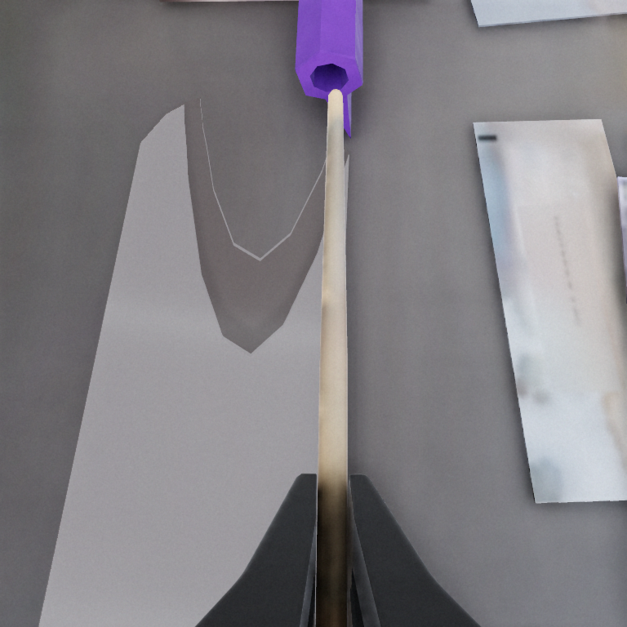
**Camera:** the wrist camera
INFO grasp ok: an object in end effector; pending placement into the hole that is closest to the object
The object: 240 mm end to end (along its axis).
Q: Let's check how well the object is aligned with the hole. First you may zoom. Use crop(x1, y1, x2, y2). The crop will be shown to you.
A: crop(250, 30, 420, 200)
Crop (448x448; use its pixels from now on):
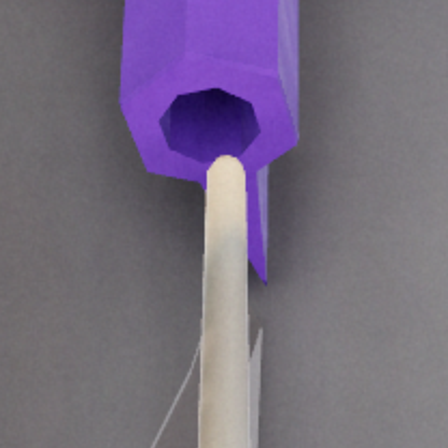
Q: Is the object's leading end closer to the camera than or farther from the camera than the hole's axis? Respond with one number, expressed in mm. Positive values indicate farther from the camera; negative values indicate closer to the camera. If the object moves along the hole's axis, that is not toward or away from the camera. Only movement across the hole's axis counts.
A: -2
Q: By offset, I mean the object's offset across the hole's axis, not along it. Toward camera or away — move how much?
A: 2 mm away from the camera.
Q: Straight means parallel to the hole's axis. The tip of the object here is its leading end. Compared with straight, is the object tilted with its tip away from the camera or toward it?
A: It's tilted with its tip toward the camera.
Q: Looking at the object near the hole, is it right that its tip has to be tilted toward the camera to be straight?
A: No
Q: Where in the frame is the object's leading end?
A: (226, 163)
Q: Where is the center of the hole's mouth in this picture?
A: (209, 126)
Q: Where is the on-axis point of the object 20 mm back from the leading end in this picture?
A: (224, 369)
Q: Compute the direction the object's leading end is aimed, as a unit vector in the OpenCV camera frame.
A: [0.02, -0.94, 0.35]
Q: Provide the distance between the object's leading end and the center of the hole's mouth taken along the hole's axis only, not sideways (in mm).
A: 6 mm
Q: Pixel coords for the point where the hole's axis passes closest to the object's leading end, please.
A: (208, 180)
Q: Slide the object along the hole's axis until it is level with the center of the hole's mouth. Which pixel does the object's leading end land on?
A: (227, 109)
